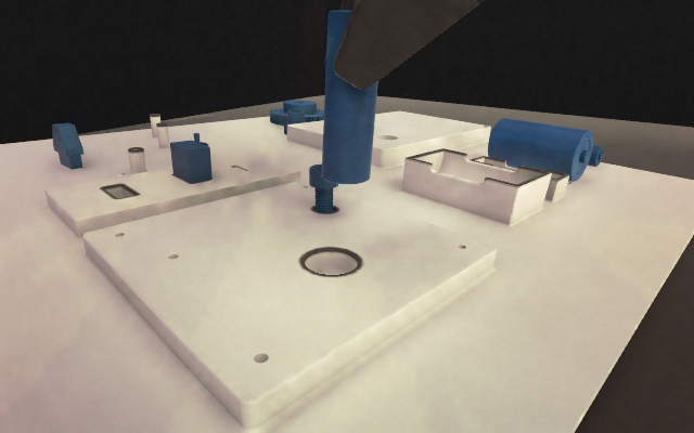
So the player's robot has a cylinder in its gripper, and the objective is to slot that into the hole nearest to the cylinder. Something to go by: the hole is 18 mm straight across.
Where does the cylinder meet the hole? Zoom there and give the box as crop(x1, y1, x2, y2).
crop(160, 30, 420, 290)
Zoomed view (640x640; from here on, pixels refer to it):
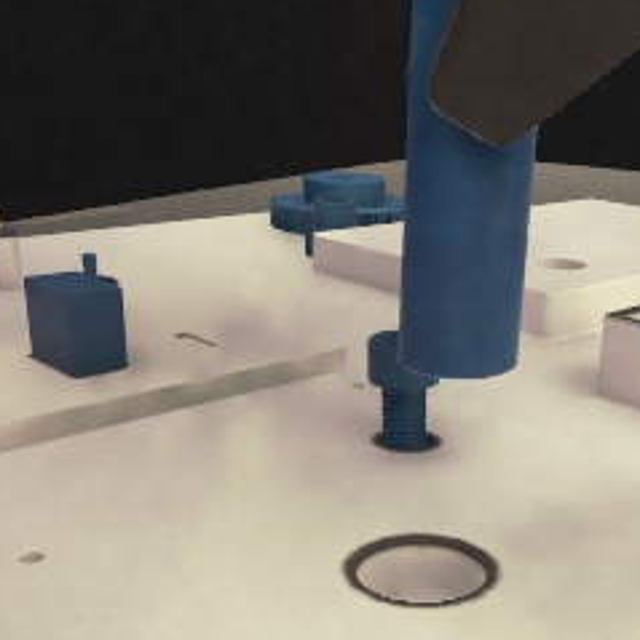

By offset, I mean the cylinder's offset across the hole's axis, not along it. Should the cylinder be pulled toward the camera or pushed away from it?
pulled

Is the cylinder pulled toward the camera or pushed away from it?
pushed

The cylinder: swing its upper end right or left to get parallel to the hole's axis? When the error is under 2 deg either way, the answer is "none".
none

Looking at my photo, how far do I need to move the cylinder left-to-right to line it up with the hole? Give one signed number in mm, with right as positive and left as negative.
-3.9 mm

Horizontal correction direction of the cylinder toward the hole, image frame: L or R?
L

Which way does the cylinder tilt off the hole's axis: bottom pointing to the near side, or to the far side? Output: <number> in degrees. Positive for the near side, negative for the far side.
0.4

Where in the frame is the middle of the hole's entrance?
(421, 568)

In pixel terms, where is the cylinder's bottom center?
(457, 365)

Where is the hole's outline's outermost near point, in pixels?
(419, 601)

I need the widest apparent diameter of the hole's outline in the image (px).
130 px

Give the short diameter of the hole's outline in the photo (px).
62 px

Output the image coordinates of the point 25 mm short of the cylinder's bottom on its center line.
(469, 171)

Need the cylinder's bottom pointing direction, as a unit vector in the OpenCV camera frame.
[-0.06, 0.93, 0.37]

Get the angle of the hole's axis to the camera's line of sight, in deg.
61.8 deg

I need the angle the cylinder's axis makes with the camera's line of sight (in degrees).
73.3 deg

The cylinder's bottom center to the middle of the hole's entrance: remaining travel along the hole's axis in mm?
28.2 mm

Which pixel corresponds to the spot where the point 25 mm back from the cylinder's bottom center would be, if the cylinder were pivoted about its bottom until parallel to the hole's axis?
(465, 171)

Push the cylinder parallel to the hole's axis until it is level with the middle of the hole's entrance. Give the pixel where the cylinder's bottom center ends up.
(450, 555)
